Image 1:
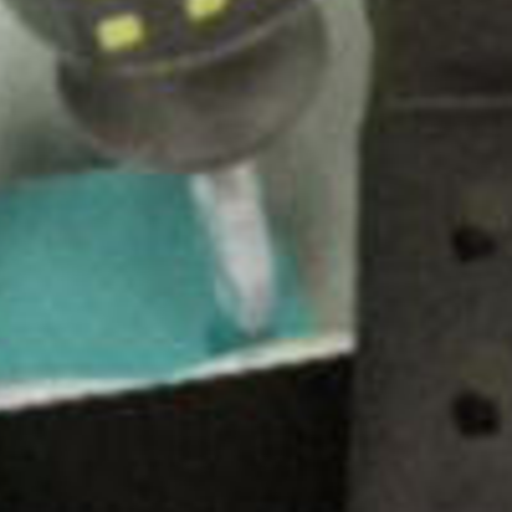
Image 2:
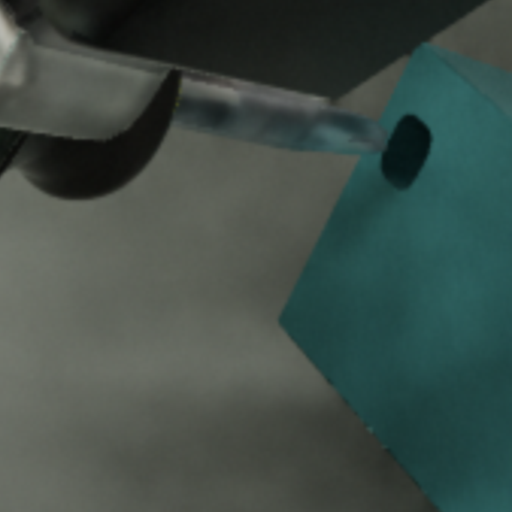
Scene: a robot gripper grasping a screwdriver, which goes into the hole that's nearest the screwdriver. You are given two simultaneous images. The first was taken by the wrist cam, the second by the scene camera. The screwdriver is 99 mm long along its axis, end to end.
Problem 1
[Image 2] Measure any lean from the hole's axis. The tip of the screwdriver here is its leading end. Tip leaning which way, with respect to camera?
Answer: Away from the camera.
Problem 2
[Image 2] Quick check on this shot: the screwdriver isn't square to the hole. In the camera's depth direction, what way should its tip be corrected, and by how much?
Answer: Toward the camera, 11.1°
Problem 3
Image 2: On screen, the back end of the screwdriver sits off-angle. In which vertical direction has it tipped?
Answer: Down
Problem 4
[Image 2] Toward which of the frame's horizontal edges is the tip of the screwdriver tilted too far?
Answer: Toward the top edge
